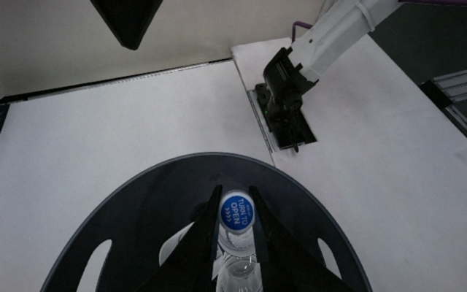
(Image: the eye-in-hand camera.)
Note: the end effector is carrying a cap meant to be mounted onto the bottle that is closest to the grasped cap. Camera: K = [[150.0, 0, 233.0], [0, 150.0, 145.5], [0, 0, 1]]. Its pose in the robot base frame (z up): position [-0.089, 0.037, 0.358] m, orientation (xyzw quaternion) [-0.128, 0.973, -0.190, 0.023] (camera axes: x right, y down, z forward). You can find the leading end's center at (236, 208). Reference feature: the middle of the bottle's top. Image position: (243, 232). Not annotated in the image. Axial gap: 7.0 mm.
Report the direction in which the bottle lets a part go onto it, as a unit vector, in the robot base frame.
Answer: [0.00, 0.00, -1.00]

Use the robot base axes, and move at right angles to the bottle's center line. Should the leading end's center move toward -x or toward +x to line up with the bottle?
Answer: -x
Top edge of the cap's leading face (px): (236, 189)

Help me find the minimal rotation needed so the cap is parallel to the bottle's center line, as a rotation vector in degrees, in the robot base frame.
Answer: [10, 3, 0]

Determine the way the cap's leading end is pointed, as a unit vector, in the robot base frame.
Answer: [0.06, -0.17, -0.98]
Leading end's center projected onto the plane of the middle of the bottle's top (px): (236, 208)

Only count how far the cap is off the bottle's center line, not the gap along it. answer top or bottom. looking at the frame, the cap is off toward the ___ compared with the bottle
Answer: top

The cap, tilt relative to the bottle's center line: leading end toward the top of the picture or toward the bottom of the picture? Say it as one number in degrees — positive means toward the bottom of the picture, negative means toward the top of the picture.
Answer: -10

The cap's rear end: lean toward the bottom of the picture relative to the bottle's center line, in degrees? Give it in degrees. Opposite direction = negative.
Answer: 10
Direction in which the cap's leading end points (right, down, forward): [-0.02, 0.21, 0.98]
